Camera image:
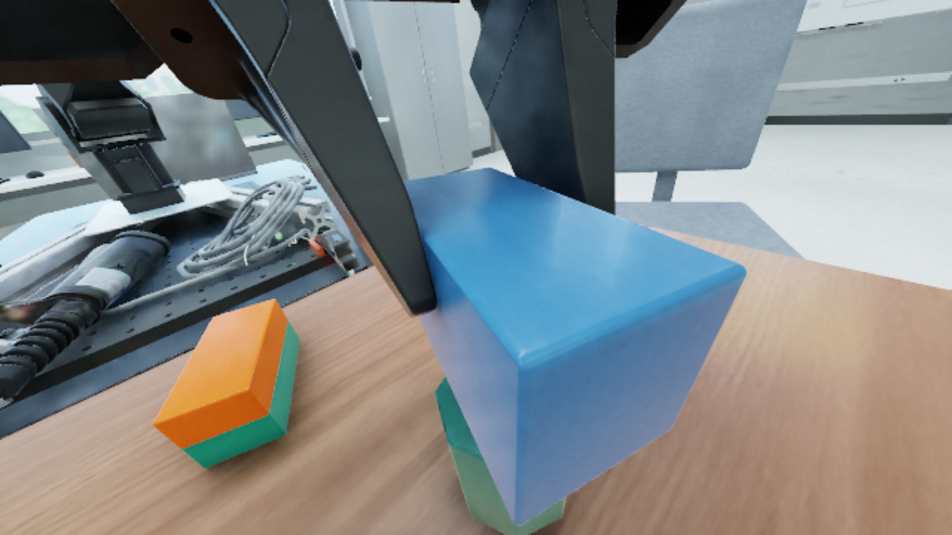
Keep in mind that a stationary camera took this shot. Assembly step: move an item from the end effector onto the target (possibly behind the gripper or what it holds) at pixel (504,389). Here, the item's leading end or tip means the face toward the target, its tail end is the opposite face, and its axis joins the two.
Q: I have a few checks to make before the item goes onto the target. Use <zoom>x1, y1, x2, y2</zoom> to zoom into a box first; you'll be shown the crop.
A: <zoom>380, 45, 870, 535</zoom>
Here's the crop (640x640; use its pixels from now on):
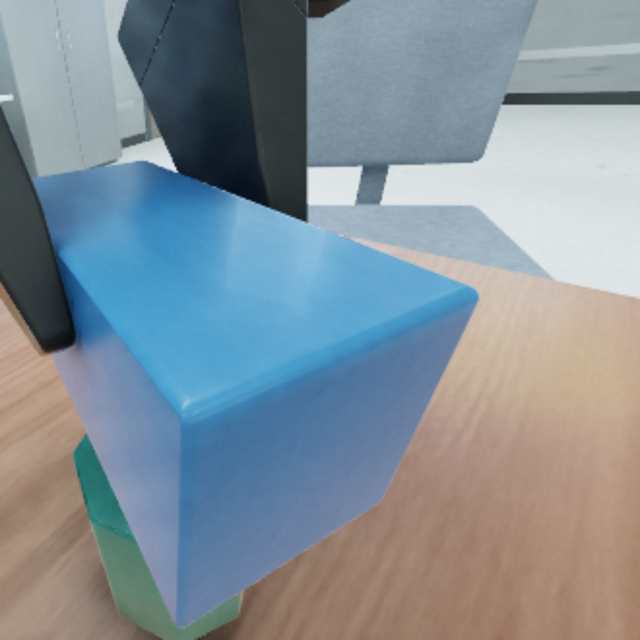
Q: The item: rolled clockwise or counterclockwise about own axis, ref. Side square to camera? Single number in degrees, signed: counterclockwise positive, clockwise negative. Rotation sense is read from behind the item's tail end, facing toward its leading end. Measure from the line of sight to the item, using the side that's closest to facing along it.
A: 28
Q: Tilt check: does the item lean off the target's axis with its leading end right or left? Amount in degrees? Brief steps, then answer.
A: Leading end at (157, 383)
20 mm back along its center line: (155, 278)
If it were straight, that would be at (145, 279)
The difference has a component of 9.4 px right
At about 7.2 px/mm, that's 9.4 / 7.2 = 1.3 mm
Its tail end leans asin(1.3 / 20) = 4° that way, so its leading end points left
=> left, 4°
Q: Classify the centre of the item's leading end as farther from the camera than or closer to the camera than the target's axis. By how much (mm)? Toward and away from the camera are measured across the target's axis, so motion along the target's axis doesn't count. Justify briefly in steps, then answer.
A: Leading end at (157, 383), target at (163, 450)
Gap along the axis ≈ 21.1 mm
Pushed straight on, it lands at (165, 462)
Its miss has a component of 12.0 px closer to the camera
Scale that way ≈ 4.52 px/mm
Offset = 12.0 / 4.52 = 2.7 mm
=> closer, 2.7 mm
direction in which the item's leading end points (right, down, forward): [0.05, 0.86, 0.51]
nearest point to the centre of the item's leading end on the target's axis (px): (154, 372)
